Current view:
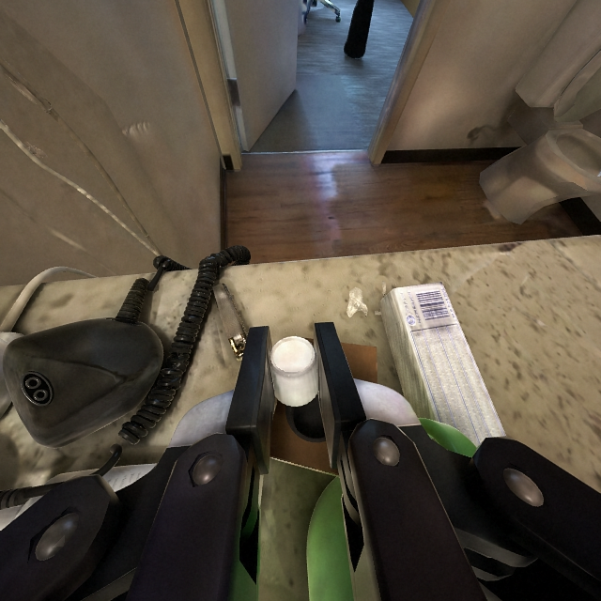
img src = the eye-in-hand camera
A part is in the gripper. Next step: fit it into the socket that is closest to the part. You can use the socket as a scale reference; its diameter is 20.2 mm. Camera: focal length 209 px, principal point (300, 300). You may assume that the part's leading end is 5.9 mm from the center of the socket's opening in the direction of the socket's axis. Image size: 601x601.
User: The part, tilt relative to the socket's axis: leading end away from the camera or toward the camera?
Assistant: Toward
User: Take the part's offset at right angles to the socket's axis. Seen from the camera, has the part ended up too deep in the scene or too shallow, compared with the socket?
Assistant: Too deep
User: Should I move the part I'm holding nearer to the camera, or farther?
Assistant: I should move it nearer.
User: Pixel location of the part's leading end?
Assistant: (295, 382)
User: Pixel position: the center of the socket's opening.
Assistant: (315, 407)
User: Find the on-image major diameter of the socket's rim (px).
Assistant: 57
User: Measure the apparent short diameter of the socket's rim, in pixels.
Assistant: 53
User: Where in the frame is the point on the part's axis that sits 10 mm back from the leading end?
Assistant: (294, 369)
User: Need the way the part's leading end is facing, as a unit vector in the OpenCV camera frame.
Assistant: [0.03, 0.74, 0.67]
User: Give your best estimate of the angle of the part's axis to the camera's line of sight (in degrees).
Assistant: 27
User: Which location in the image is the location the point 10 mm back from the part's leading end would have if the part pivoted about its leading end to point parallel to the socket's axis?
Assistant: (291, 372)
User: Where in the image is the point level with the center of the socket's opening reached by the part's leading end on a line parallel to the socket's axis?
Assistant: (297, 388)
